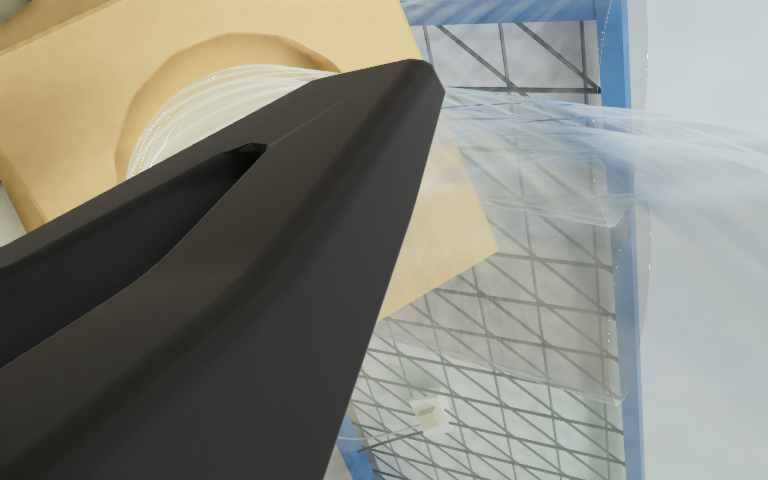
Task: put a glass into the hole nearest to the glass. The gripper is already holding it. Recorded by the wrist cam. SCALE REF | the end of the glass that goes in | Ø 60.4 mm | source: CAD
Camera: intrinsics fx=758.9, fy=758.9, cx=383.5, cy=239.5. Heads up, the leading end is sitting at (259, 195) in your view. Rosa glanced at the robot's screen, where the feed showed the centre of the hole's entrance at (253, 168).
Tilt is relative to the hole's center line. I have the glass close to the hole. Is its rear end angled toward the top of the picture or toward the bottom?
Bottom
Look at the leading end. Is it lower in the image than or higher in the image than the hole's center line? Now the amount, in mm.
Lower, 3 mm
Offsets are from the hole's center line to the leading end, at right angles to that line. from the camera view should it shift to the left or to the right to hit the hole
to the right
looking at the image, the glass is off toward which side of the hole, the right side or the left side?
the left side
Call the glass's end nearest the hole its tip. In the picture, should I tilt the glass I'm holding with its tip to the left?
No
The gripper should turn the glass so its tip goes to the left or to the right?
So the tip goes to the right.
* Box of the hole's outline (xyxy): [114, 32, 376, 293]
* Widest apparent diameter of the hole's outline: 264 px
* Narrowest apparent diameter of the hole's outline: 257 px
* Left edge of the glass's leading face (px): (123, 208)
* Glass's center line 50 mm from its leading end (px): (339, 279)
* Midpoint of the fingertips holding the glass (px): (544, 373)
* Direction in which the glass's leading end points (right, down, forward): [-0.40, -0.33, 0.86]
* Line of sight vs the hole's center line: 14.1°
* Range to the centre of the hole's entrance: 18.8 cm
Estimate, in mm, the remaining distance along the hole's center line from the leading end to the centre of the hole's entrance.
Can't tell exactly when looking along the axis: roughly 13 to 32 mm. A side view would help.
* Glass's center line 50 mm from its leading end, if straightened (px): (318, 257)
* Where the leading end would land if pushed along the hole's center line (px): (245, 179)
